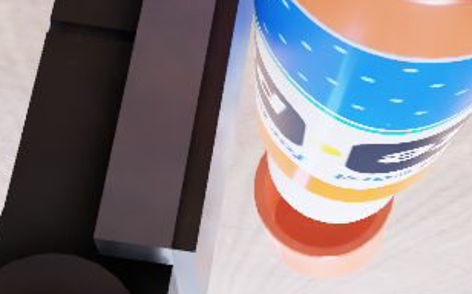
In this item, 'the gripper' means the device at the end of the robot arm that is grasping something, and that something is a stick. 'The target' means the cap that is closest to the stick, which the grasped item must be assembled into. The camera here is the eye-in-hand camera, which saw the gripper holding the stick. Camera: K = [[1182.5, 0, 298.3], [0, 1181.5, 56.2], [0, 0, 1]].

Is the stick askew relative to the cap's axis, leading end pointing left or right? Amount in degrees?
4° left
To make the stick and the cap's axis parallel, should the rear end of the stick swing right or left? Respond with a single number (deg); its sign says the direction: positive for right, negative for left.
-4
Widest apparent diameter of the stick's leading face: 139 px
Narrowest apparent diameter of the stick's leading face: 136 px
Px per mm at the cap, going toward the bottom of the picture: 5.6
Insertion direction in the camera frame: [0.03, 0.29, 0.96]
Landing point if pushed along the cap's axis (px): x=337, y=195
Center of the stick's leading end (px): x=336, y=153
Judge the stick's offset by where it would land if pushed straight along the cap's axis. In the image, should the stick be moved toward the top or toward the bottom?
Top
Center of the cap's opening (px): x=324, y=187
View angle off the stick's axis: 11°
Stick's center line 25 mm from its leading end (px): x=349, y=117
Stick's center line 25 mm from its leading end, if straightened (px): x=336, y=113
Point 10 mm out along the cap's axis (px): x=323, y=177
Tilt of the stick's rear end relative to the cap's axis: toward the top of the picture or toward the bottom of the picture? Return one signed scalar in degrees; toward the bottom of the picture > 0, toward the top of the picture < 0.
1
